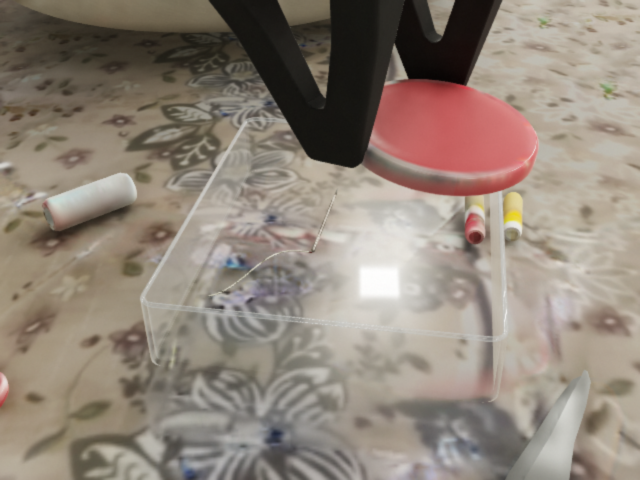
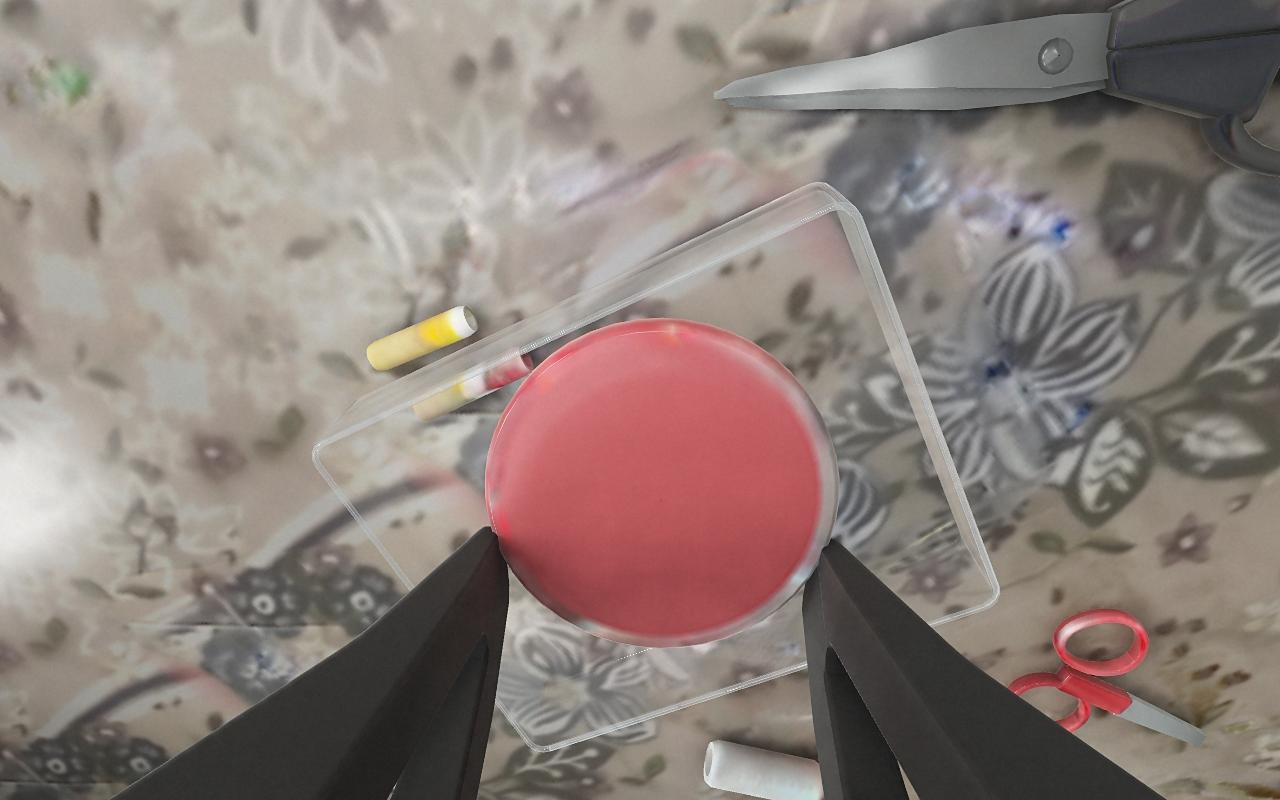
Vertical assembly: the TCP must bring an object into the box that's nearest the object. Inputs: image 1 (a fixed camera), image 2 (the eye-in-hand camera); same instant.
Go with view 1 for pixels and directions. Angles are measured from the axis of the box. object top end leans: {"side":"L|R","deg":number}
{"side":"R","deg":6}

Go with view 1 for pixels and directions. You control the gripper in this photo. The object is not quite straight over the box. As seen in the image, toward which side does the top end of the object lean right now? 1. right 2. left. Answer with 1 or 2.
1

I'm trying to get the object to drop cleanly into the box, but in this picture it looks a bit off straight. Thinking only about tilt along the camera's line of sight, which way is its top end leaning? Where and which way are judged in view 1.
Toward the camera

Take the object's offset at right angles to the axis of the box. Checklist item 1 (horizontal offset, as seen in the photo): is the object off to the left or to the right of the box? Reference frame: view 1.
Right

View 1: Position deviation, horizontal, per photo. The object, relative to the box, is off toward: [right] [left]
Right

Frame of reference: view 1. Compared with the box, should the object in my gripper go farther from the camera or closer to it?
It should go farther from the camera.

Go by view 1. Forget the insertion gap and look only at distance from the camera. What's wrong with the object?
Too close to the camera.

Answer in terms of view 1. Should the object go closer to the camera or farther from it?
Farther
